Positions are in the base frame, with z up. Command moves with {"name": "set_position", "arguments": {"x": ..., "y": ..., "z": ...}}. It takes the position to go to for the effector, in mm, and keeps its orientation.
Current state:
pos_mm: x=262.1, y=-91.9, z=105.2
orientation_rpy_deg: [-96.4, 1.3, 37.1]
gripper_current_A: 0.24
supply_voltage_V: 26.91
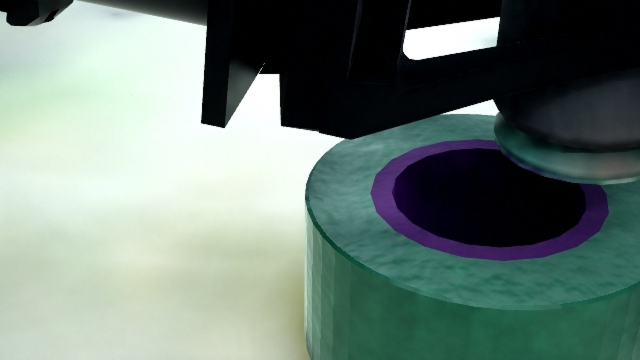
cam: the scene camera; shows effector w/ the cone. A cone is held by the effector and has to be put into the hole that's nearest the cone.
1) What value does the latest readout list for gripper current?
0.24 A
